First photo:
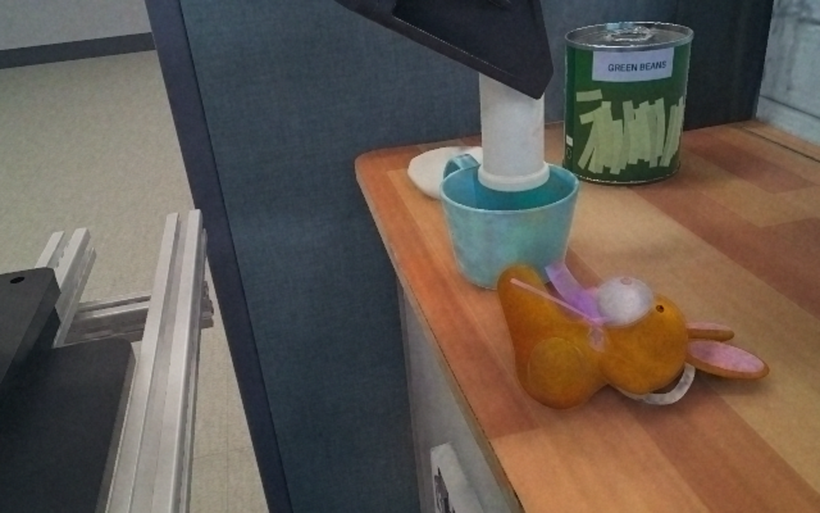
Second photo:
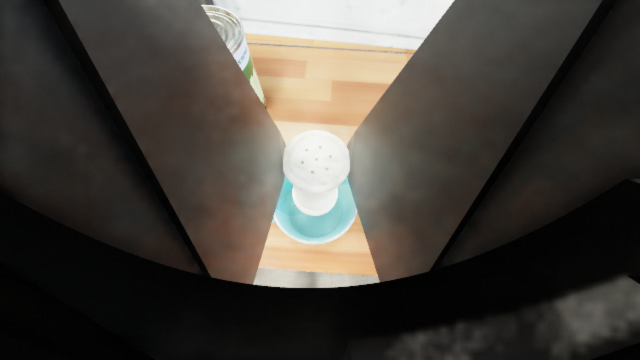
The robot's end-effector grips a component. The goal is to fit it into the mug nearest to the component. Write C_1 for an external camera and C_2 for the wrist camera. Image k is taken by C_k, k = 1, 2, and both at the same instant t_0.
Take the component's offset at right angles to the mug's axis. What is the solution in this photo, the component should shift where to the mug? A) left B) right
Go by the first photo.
A
